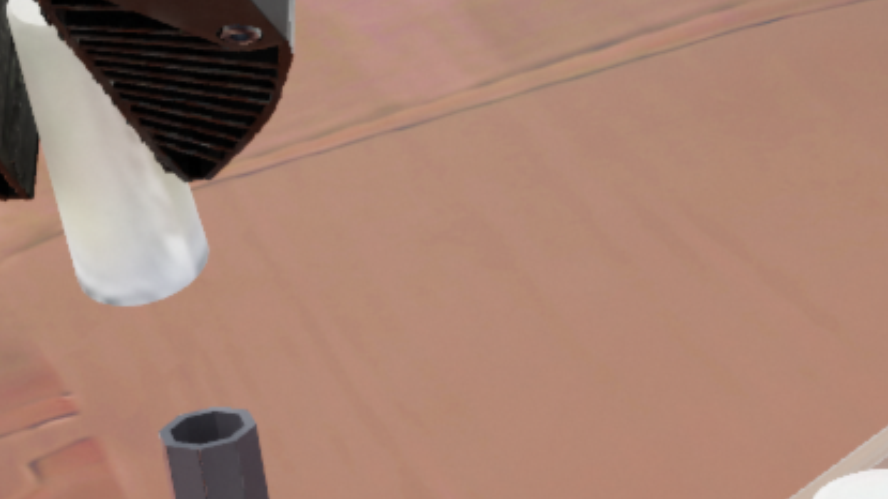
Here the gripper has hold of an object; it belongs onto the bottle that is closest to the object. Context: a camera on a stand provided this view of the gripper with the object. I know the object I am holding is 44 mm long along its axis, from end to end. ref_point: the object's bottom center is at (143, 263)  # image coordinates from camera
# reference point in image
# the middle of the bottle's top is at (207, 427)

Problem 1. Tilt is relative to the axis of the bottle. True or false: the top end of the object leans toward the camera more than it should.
True
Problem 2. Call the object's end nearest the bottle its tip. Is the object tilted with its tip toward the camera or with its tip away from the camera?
It's tilted 14° with its tip away from the camera.
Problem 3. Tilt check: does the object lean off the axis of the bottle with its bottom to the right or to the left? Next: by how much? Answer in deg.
Right, 5°
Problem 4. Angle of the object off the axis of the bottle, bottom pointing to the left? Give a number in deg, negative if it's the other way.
-5
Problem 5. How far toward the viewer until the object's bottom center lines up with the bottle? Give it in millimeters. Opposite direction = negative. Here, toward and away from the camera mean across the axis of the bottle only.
-1.1
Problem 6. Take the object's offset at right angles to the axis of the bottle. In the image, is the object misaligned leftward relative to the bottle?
Yes
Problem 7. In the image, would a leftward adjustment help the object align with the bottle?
No
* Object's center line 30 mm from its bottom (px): (88, 78)
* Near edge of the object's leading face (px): (151, 302)
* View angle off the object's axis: 54°
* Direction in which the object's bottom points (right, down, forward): [0.19, 0.79, 0.58]
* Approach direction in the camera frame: [0.14, 0.92, 0.37]
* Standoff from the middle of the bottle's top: 24.9 mm
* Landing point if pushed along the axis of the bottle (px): (174, 436)
